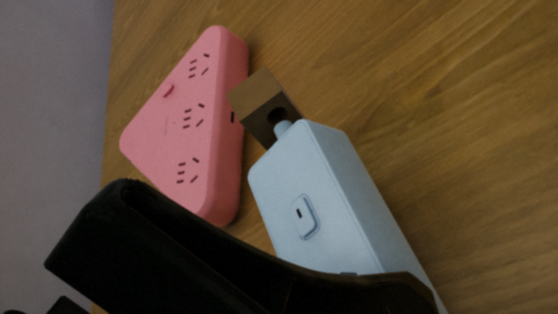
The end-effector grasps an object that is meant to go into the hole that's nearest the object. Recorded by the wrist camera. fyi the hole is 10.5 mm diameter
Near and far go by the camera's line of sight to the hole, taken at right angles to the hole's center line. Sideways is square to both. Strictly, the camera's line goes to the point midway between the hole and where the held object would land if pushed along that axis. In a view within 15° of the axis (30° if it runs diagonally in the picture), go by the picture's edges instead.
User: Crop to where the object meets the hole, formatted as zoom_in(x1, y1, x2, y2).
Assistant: zoom_in(240, 80, 340, 180)
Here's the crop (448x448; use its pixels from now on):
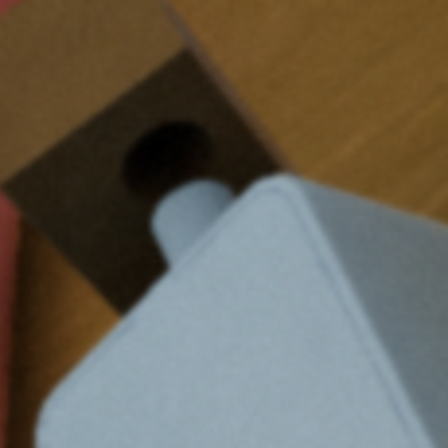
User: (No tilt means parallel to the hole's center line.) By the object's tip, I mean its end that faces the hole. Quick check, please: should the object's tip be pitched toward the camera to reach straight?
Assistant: No
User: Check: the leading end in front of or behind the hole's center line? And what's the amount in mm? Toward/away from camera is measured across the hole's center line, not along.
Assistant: 4.3 mm behind
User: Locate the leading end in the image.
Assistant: (191, 207)
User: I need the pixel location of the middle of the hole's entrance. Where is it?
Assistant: (168, 162)
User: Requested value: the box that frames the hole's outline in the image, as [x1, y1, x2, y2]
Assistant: [121, 121, 214, 203]
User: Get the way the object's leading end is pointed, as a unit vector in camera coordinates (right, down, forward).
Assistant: [-0.35, -0.77, 0.53]
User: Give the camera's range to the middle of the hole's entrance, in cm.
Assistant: 22.0 cm
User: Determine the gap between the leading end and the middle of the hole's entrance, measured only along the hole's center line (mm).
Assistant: 3.0
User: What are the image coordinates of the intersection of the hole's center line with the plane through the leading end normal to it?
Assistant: (178, 179)
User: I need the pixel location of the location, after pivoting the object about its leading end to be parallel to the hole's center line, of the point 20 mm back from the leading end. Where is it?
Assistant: (261, 328)
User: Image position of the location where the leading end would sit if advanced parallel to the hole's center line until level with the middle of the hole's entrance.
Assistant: (181, 190)
